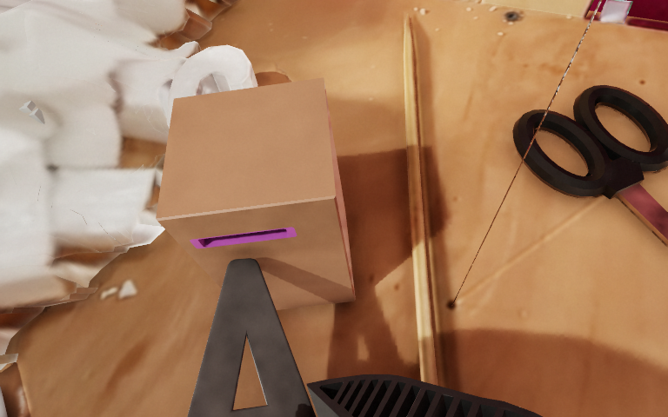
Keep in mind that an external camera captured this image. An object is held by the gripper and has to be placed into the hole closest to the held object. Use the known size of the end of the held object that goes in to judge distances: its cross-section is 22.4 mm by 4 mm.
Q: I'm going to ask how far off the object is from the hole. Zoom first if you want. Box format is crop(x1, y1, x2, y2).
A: crop(100, 117, 400, 417)
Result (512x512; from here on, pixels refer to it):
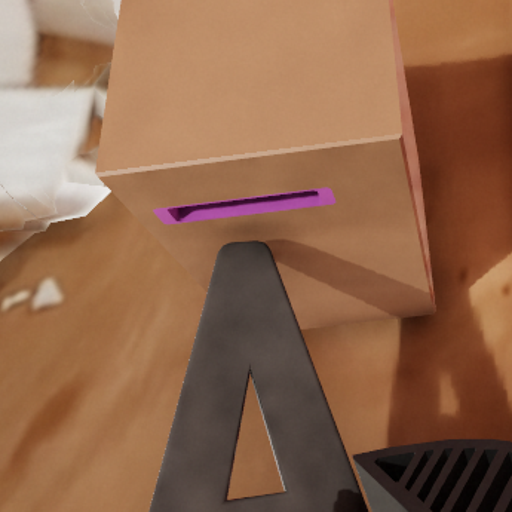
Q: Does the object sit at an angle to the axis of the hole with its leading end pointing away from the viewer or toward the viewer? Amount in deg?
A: 3° toward
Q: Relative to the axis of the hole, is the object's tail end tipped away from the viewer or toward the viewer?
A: Away
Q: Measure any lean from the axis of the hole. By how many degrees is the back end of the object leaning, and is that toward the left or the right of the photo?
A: 4°, toward the right.
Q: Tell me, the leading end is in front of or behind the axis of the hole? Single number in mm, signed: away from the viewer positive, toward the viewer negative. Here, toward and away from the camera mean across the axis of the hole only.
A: 9
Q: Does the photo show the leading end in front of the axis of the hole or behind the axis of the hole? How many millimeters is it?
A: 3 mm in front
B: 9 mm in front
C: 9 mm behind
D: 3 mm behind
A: C
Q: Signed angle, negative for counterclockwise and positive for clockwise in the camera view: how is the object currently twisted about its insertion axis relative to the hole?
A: 16°
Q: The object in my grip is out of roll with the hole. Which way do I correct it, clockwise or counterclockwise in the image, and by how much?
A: Counterclockwise, by 16°.
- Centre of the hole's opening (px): (245, 206)
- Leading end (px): (243, 244)
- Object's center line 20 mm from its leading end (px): (250, 370)
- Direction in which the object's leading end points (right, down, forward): [-0.14, -0.88, 0.45]
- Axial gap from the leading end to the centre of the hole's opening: 2 mm
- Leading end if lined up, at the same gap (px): (245, 219)
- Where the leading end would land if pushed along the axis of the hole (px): (244, 232)
